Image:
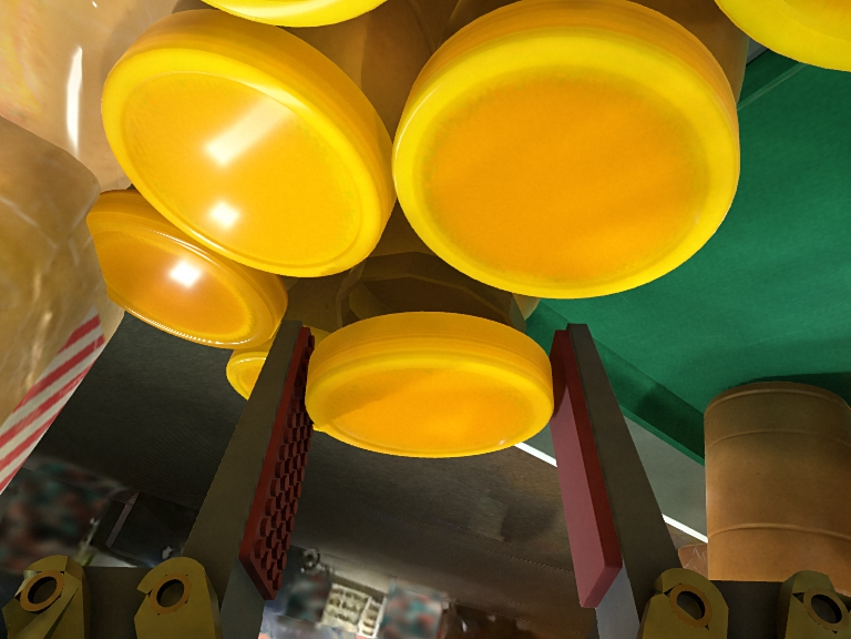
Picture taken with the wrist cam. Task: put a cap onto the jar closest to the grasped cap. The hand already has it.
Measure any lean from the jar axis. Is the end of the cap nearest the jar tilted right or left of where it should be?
left

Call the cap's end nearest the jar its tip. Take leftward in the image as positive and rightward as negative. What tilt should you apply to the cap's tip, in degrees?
-12.1°

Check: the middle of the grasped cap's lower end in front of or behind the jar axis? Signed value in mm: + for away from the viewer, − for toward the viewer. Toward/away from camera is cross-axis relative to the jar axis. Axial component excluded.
-7

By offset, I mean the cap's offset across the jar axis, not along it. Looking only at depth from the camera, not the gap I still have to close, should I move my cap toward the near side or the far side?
Toward the far side.

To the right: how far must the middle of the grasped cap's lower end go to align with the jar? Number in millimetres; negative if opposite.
-4

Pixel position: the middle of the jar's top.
[425, 335]

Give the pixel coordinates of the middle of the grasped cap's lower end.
[429, 378]

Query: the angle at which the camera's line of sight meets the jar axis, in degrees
59.1

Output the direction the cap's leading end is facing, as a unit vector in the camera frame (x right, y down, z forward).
[0.02, -0.83, 0.55]

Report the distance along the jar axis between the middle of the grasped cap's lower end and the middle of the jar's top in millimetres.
16 mm

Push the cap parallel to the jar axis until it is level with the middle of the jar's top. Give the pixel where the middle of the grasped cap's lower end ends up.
[443, 327]
